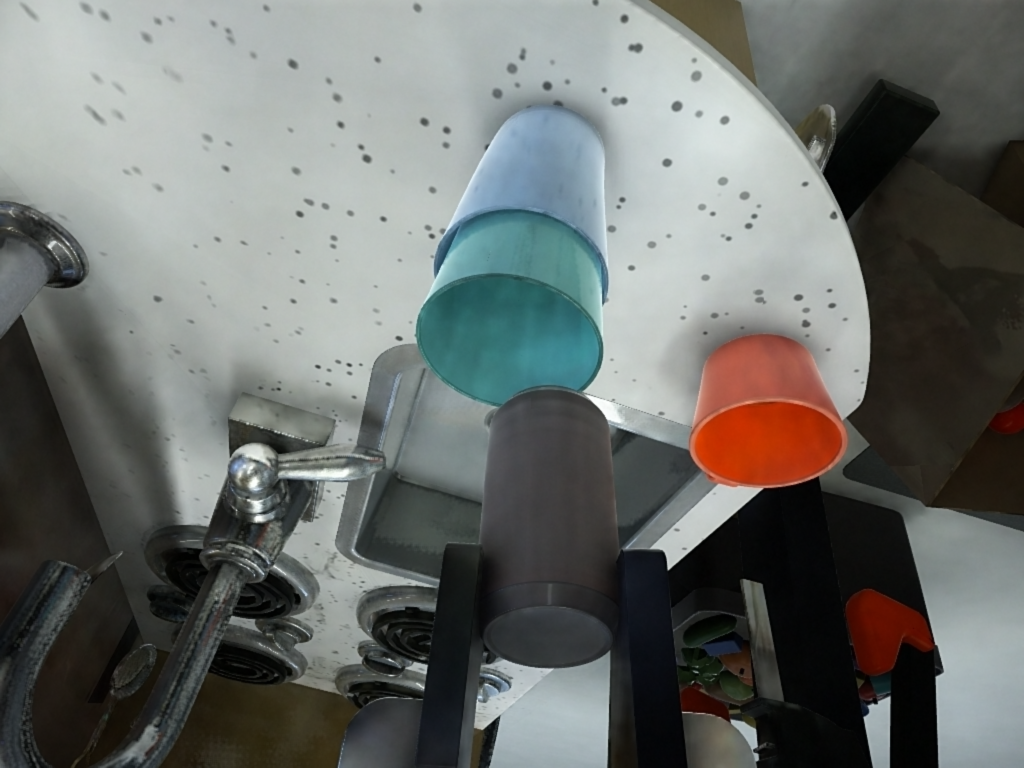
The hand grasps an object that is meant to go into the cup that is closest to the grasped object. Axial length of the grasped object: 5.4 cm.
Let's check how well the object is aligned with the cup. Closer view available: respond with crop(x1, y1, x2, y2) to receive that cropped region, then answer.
crop(280, 110, 890, 720)
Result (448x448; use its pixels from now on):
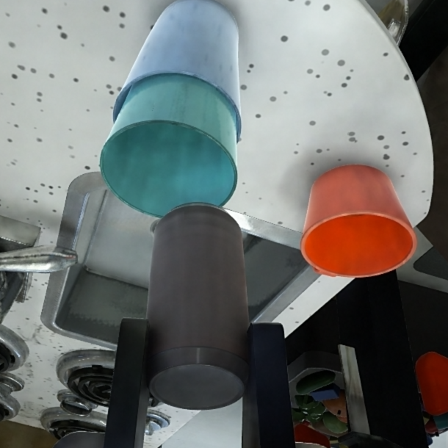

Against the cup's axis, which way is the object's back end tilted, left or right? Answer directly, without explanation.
right

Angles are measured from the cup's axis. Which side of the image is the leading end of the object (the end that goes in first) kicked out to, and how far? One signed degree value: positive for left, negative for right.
5°

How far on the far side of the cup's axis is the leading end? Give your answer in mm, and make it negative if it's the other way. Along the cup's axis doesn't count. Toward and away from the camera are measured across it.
1.2

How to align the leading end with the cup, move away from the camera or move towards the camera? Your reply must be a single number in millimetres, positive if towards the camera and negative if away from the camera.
1.2

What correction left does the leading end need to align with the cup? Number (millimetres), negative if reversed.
13.0

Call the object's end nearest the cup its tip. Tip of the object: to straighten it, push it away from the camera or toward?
Toward

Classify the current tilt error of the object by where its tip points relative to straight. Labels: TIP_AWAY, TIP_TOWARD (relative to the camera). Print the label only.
TIP_AWAY

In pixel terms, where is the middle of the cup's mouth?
(167, 174)

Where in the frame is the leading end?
(197, 228)

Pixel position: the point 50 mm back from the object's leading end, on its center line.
(196, 374)

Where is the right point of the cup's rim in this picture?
(232, 186)

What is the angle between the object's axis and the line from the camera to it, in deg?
46 degrees

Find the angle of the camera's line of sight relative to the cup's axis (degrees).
47 degrees

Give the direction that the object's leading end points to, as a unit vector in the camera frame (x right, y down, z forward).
[0.04, -0.69, 0.73]

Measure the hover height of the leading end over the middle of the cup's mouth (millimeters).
20.0 mm

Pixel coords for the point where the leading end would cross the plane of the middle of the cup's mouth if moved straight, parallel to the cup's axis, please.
(204, 183)
